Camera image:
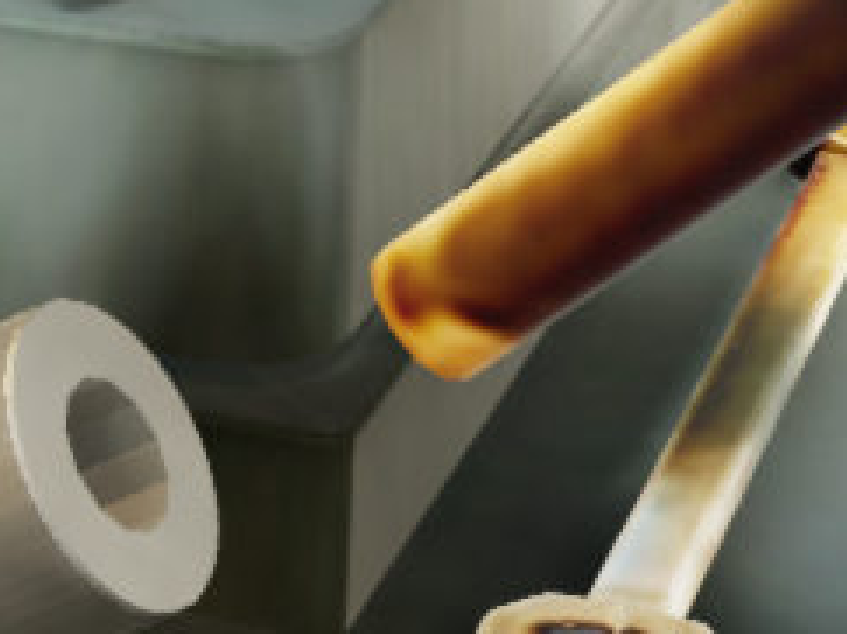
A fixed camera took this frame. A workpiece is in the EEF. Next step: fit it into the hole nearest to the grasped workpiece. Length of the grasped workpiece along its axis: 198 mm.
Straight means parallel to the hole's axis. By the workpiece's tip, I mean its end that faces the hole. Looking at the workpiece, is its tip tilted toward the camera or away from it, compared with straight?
away

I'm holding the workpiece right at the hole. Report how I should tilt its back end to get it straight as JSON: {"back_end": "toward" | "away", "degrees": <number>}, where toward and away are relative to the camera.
{"back_end": "away", "degrees": 2}

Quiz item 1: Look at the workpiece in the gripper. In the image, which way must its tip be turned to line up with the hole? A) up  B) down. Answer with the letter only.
A
